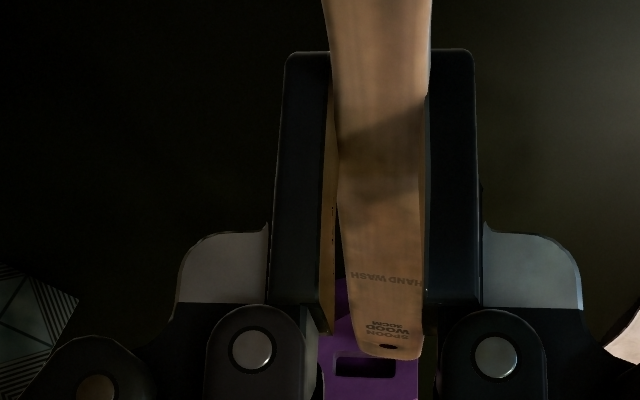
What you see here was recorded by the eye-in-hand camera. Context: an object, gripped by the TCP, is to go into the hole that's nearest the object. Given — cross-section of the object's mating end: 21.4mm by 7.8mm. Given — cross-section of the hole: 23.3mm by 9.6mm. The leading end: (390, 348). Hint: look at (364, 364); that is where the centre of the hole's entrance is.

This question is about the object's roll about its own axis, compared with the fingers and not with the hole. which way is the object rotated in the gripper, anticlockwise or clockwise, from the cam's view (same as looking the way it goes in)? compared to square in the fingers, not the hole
clockwise
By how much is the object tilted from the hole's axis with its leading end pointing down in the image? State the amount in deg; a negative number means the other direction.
0
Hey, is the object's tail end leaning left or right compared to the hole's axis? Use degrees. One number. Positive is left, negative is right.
-1
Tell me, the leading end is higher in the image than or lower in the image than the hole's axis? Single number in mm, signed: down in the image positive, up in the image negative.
-3
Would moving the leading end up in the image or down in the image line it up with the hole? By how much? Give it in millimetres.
down, 3 mm
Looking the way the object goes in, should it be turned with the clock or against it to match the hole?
Against it
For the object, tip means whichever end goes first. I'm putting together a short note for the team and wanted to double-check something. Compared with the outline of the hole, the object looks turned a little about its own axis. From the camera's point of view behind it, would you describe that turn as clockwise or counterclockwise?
Clockwise
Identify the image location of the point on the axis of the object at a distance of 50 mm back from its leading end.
(388, 312)
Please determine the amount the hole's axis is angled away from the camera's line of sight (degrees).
11°
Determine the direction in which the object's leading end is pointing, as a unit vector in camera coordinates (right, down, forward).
[0.10, 0.39, 0.91]
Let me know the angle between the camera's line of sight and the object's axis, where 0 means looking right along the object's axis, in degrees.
12°
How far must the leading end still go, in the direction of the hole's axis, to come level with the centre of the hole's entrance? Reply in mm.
Can't tell exactly when looking along the axis: probably 0 to 25 mm. A look from the side would help.
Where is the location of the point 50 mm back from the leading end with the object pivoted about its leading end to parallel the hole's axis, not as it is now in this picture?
(386, 313)
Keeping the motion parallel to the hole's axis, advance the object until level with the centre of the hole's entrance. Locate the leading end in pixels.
(391, 356)
